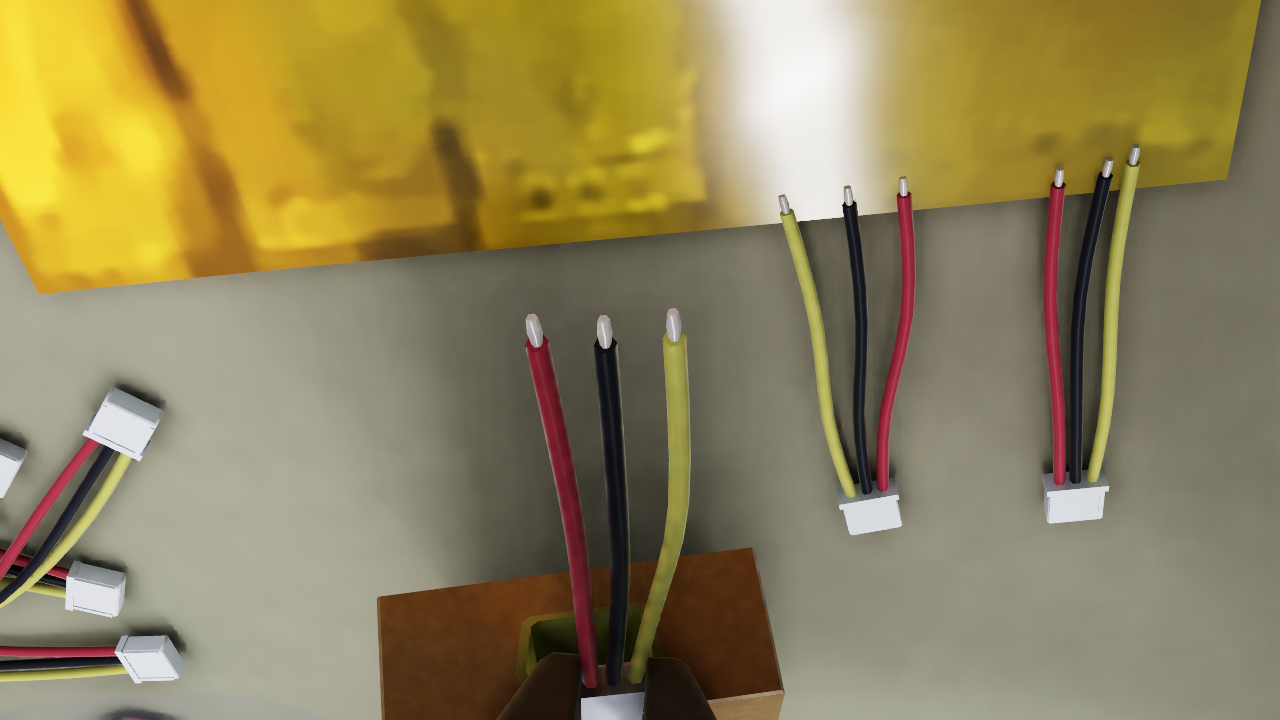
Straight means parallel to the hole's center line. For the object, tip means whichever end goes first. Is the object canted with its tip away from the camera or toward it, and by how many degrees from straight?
Tip toward the camera, 3.9°
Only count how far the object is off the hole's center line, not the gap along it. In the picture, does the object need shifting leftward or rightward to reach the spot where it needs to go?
It needs shifting leftward.
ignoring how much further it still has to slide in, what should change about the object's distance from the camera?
make it farther
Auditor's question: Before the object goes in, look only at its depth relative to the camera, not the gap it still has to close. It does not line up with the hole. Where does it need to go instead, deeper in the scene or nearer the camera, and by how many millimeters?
Deeper in the scene, 5.9 mm
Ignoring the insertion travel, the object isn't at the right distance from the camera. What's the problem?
It's too close to the camera.
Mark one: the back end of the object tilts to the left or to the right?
right
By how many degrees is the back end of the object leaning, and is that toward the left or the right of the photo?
3.6°, toward the right.
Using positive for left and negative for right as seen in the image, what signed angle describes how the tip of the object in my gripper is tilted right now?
3.6°
